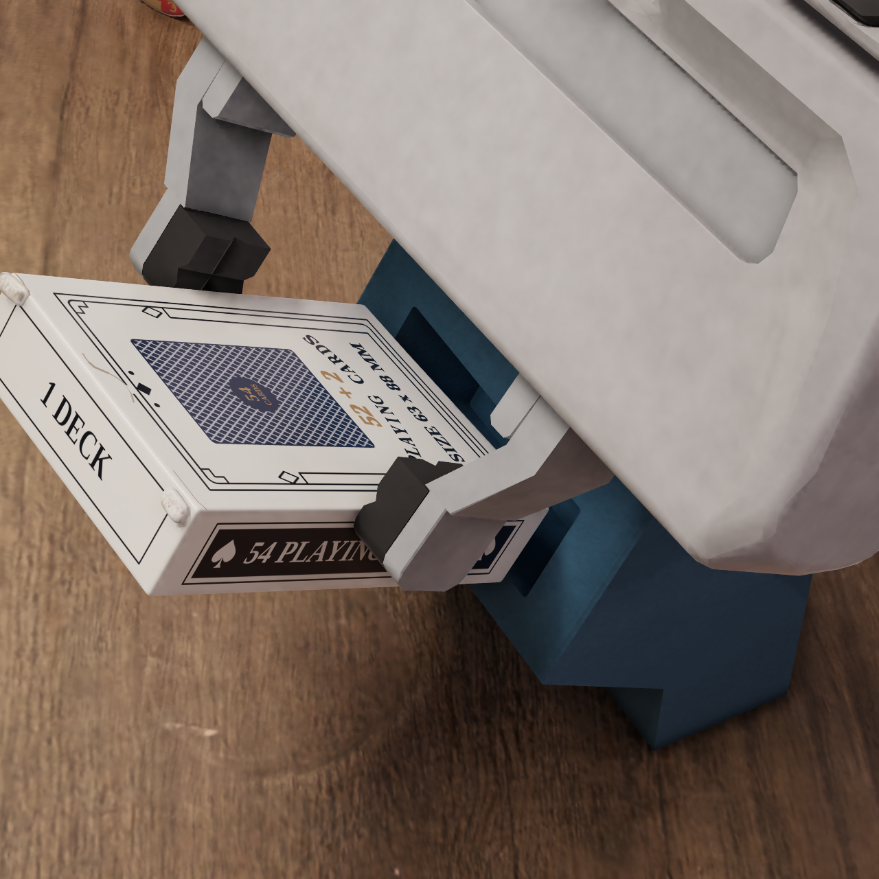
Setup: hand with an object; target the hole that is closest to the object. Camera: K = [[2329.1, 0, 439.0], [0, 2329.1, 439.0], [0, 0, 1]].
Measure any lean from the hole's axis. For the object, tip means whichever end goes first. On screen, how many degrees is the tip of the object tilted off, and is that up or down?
4°, up
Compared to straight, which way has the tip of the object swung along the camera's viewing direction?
Away from the camera
